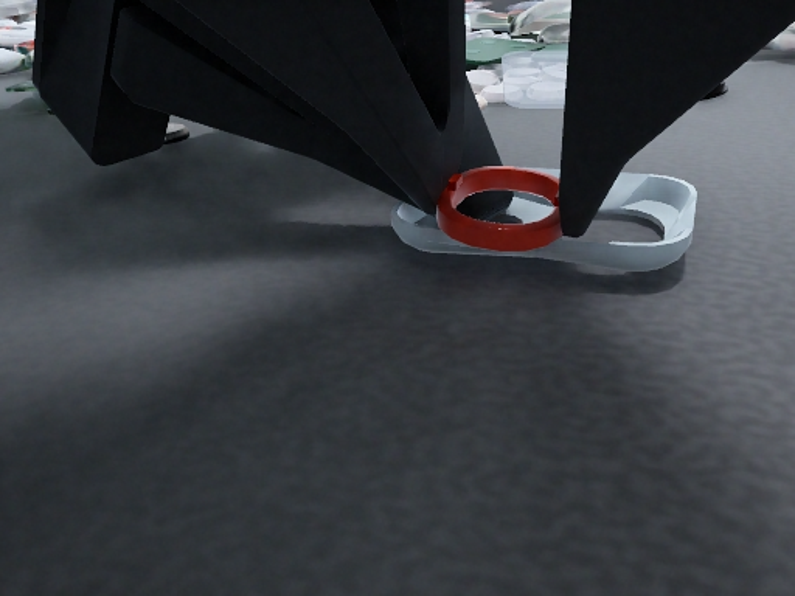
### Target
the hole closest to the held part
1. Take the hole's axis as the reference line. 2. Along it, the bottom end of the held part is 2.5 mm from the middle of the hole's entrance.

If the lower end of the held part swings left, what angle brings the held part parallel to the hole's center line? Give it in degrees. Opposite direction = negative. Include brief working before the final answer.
Lower end at (504, 216)
10 mm back along its center line: (509, 160)
If it were straight, that would be at (504, 159)
The difference has a component of 5.4 px right
At about 6.12 px/mm, that's 5.4 / 6.12 = 0.9 mm
Its back end leans asin(0.9 / 10) = 5° that way, so its lower end points left
Final answer: -5
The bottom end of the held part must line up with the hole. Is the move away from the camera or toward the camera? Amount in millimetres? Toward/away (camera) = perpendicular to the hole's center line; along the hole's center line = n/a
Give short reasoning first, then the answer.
Lower end at (504, 216), hole at (543, 201)
Gap along the axis ≈ 2.5 mm
Pushed straight in, it lands at (504, 230)
Its miss has a component of 28.2 px toward the camera
Scale that way ≈ 2.05 px/mm
Offset = 28.2 / 2.05 = 13.8 mm
Final answer: Away, 13.8 mm
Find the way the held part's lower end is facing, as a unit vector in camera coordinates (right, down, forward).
[-0.03, 0.87, 0.50]
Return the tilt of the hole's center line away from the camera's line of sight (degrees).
69 degrees
